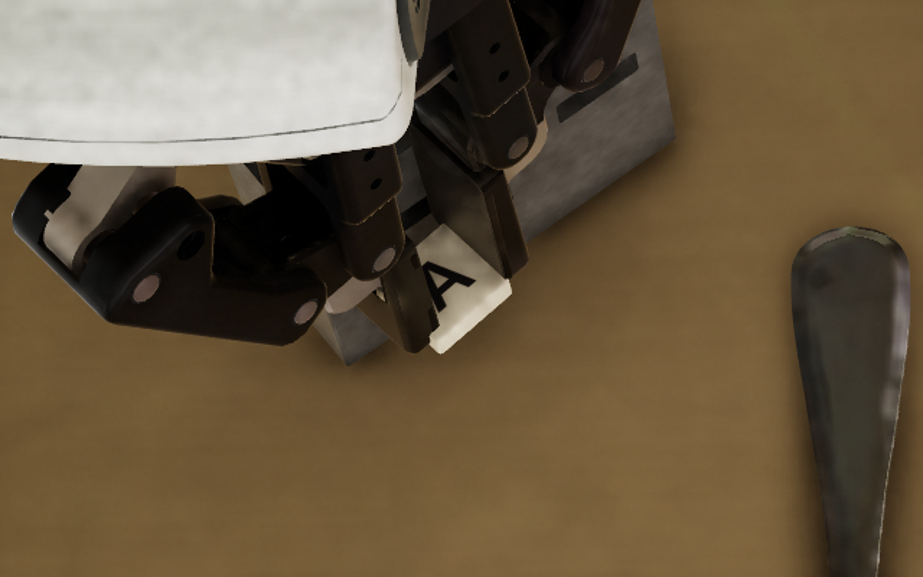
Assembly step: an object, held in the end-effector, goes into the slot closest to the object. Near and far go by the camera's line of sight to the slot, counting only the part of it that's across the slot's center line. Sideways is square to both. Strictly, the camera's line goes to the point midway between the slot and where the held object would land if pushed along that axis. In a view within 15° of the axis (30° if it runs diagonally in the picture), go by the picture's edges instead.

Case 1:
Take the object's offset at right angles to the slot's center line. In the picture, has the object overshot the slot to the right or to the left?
It has overshot to the left.
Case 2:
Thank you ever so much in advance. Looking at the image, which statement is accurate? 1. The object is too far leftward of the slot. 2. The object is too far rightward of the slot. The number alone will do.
1
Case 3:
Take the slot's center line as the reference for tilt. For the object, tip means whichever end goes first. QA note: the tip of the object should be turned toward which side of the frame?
Right
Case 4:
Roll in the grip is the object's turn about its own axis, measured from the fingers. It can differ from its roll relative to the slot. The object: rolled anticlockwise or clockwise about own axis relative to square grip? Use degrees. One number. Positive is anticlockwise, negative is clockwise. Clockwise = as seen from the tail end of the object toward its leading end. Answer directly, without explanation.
0
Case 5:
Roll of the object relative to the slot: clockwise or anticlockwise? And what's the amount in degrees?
0 degrees
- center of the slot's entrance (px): [427, 205]
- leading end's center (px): [410, 258]
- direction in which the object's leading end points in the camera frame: [-0.66, -0.60, 0.45]
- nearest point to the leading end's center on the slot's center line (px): [448, 229]
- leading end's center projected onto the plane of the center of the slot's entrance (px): [389, 234]
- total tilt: 7 degrees
